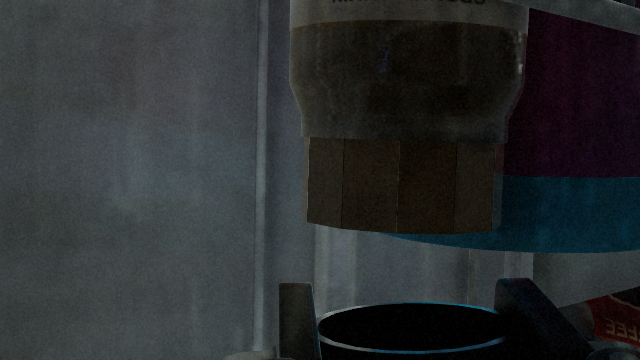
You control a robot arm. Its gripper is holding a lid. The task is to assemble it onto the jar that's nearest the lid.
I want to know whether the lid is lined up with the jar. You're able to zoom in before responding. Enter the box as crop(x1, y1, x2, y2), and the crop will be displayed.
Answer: crop(240, 0, 600, 360)
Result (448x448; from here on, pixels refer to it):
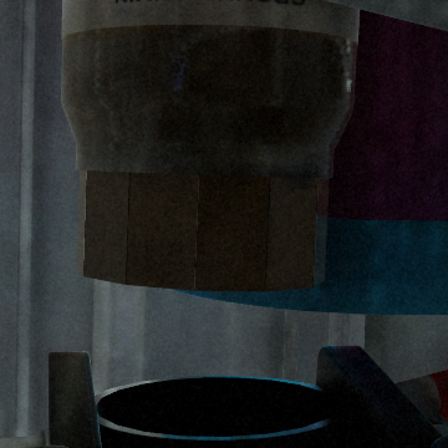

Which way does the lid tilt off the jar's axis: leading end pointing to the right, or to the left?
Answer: left

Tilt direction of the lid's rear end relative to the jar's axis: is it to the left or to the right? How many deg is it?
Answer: 4° right

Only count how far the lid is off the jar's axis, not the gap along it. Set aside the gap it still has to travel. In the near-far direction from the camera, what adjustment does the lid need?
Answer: Move it nearer the camera.

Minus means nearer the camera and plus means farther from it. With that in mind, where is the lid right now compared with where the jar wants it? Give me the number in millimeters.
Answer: +8.5 mm

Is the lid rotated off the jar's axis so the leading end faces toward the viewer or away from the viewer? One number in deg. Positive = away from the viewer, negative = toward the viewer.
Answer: 1
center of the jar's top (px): (199, 275)
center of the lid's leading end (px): (214, 403)
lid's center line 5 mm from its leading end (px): (215, 433)
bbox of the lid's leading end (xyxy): [83, 375, 350, 440]
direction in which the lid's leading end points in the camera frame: [-0.04, -1.00, -0.06]
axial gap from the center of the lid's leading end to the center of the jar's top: 22.1 mm
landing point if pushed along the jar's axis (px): (220, 270)
